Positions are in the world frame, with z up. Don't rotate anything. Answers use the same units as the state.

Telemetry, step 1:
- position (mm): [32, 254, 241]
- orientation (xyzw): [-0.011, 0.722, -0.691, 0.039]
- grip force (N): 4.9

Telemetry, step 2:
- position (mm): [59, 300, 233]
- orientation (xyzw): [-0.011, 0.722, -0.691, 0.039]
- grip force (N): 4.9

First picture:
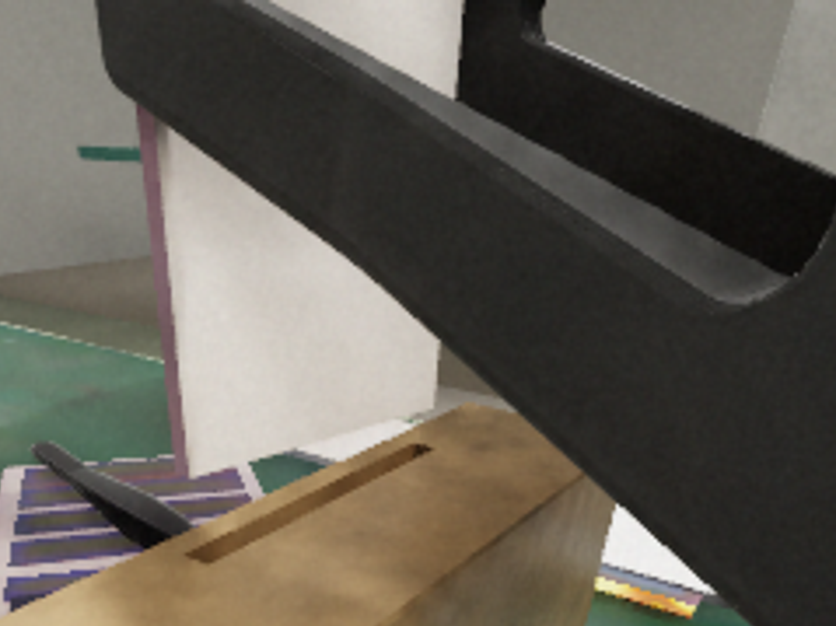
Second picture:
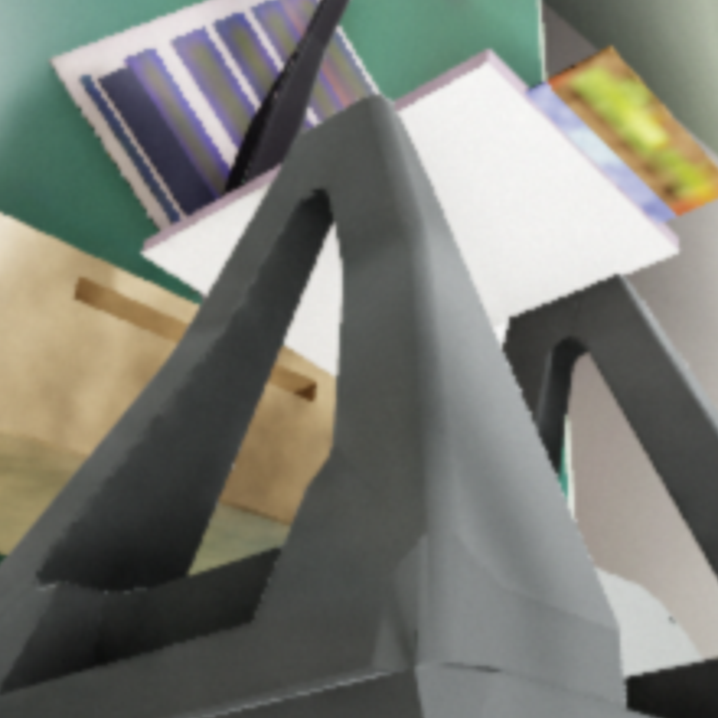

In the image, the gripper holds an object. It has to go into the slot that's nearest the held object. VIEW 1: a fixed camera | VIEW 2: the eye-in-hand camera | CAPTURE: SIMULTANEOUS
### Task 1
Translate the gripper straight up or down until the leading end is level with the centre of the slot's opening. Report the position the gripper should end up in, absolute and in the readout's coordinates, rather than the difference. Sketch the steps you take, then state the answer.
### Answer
Now at [59, 300, 233]
Move by [0, 0, -5]
x: 59 + 0 = 59
y: 300 + 0 = 300
z: 233 - 5 = 228
Final answer: [59, 300, 228]
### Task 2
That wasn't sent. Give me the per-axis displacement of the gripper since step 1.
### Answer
[27, 46, -8]
